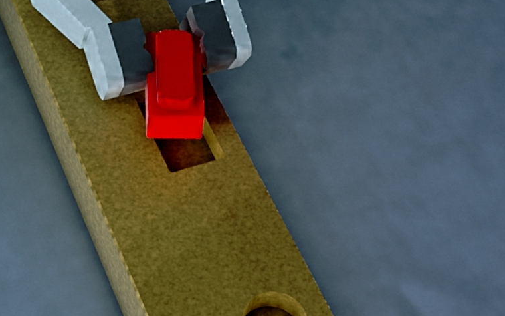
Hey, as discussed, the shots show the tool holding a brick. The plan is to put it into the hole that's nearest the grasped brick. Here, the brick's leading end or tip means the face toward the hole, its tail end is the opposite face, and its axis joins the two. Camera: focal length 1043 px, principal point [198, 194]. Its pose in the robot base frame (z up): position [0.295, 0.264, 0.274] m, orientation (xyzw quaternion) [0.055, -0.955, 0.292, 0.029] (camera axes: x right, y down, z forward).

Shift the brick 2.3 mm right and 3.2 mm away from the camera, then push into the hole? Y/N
No. That move goes the wrong way. Roll the brick 20 deg counterclockwise, as seen from its tail end. Shift the brick 2.3 mm right and 3.2 mm toward the camera. Then push it straight in.

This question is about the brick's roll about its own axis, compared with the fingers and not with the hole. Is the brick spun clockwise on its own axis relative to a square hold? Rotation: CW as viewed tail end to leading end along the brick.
Yes

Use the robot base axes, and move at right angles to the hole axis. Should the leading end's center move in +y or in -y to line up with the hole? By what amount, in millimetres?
3.2 mm +y

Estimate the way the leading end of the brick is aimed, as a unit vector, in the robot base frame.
[0.00, 0.01, -1.00]

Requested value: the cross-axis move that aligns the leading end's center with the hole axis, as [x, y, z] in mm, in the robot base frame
[-2.3, 3.2, 0.0]
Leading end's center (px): [172, 95]
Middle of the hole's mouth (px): [177, 122]
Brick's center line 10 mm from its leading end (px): [174, 73]
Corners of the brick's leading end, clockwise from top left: [144, 54], [197, 55], [202, 138], [146, 138]
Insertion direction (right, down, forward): [-0.09, 0.55, 0.83]
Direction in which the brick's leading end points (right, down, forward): [-0.08, 0.56, 0.82]
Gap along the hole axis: 8.2 mm
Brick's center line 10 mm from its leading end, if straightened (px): [174, 73]
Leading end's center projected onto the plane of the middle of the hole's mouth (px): [170, 113]
